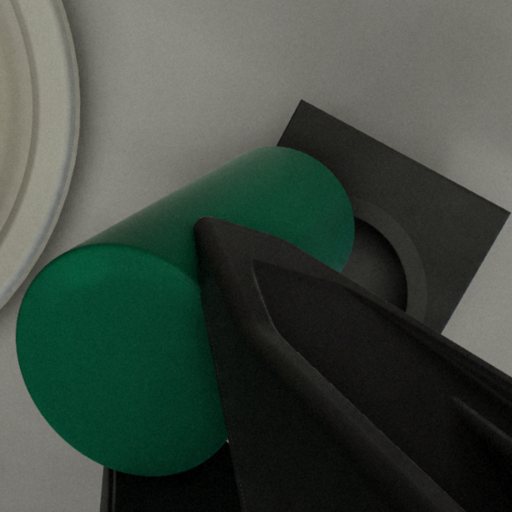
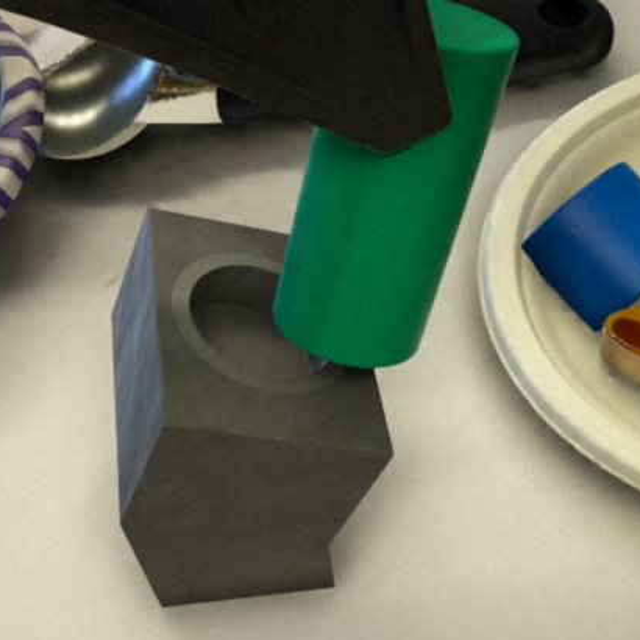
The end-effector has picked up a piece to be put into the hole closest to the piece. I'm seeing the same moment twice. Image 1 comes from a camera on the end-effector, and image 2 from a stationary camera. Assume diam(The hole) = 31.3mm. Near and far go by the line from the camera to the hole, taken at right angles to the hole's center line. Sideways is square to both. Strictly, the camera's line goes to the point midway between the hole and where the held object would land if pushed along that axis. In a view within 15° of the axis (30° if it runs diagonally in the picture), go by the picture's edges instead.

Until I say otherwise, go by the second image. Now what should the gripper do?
Swing the piece's tail end 12 degrees to the right and 10 degrees toward the viewer, pivoting on its leading end. Move the piece 15.2 mm to the left and 1.4 mm away from the viewer. Then slide it straight in.

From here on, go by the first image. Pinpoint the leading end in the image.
(278, 222)

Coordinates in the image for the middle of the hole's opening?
(327, 291)

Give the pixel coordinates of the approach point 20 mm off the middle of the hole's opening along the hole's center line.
(300, 302)

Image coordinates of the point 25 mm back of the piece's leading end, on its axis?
(230, 267)

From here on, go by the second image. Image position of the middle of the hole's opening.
(262, 319)

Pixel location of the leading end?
(345, 326)

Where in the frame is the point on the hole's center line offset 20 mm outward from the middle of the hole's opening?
(298, 247)

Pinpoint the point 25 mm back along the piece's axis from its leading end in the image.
(378, 209)

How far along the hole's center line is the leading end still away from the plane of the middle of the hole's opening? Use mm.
9.6 mm

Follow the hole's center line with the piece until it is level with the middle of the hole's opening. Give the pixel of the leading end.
(327, 359)

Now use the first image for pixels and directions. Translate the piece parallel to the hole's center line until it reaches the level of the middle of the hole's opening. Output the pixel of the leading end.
(292, 222)

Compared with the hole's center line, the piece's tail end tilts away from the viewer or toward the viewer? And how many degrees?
5 degrees away

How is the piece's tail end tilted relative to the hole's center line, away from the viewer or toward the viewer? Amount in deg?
5 degrees away

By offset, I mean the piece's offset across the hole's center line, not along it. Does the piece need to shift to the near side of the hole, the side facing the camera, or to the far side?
near
